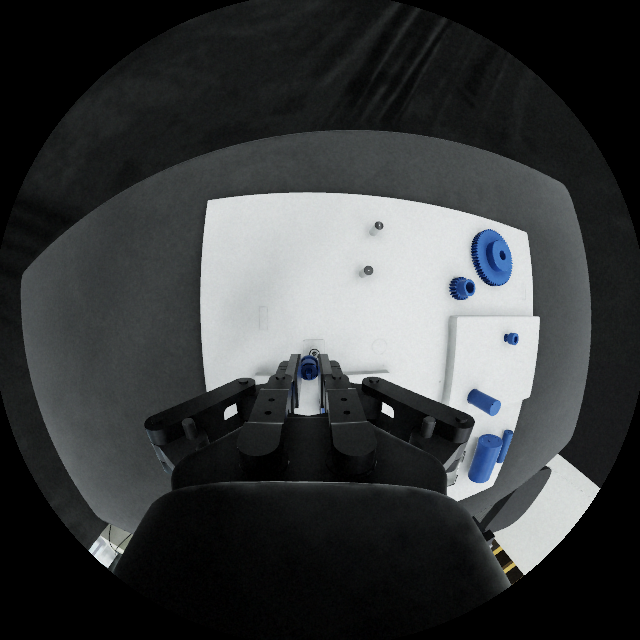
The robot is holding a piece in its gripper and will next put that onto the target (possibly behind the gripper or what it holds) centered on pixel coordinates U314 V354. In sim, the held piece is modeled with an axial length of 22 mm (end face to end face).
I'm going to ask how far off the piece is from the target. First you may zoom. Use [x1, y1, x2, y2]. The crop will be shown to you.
[250, 310, 350, 410]
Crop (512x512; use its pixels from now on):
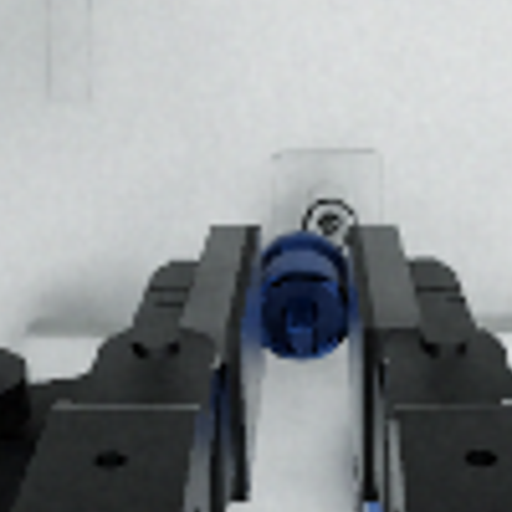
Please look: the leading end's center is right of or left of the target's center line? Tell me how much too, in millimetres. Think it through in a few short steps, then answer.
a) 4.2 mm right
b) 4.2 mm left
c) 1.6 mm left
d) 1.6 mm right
Leading end at (302, 276), target at (329, 226)
Gap along the axis ≈ 8.0 mm
Pushed straight on, it lands at (302, 263)
Its miss has a component of 28.0 px left
Scale that way ≈ 6.67 px/mm
Offset = 28.0 / 6.67 = 4.2 mm
=> b
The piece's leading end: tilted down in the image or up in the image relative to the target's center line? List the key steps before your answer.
Leading end at (302, 276)
20 mm back along its center line: (300, 332)
If it were straight, that would be at (302, 314)
The difference has a component of 17.9 px down in the image
At about 7.49 px/mm, that's 17.9 / 7.49 = 2.4 mm
Its back end leans asin(2.4 / 20) = 7° that way, so its leading end points up in the image
=> Up
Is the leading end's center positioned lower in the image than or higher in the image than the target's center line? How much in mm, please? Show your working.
Leading end at (302, 276), target at (329, 226)
Gap along the axis ≈ 8.0 mm
Pushed straight on, it lands at (302, 263)
Its miss has a component of 37.4 px down in the image
Scale that way ≈ 6.49 px/mm
Offset = 37.4 / 6.49 = 5.8 mm
=> 5.8 mm lower
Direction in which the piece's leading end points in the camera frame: [-0.03, -0.17, 0.98]
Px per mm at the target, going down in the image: 6.5
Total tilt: 7°
